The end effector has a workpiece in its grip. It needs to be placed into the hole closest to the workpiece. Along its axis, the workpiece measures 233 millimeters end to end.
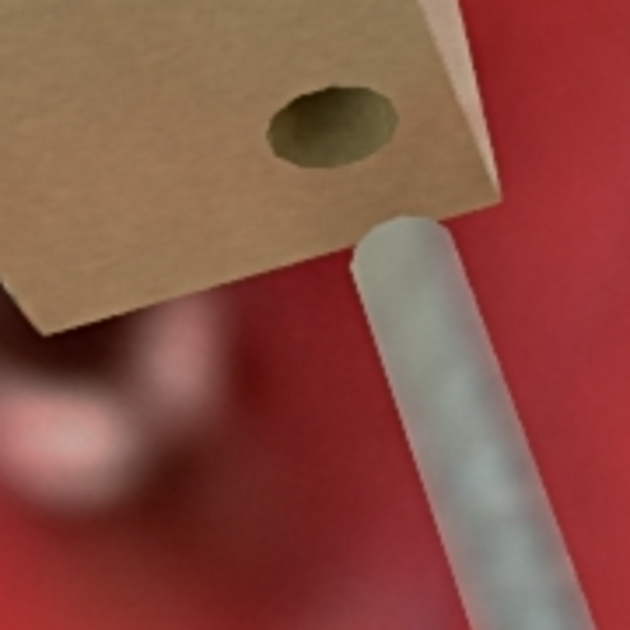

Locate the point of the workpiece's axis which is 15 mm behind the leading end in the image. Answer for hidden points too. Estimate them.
[454, 407]

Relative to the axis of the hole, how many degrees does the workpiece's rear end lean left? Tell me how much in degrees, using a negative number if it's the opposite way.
-5

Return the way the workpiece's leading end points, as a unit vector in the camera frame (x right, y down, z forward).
[-0.26, -0.77, 0.58]

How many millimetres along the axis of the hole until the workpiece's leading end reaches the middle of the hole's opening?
9.7 mm

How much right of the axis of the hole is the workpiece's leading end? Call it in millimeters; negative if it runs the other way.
2.7

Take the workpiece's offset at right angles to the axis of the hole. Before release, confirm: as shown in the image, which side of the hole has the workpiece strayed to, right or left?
Right

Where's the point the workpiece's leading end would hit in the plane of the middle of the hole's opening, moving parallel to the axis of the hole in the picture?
[374, 127]

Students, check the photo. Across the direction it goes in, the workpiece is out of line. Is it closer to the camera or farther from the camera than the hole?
Farther

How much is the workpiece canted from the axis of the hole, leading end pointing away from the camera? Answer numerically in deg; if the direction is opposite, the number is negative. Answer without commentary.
14

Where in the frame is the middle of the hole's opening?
[332, 128]

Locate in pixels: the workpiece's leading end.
[400, 249]

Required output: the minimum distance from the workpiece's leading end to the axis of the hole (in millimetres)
2.9
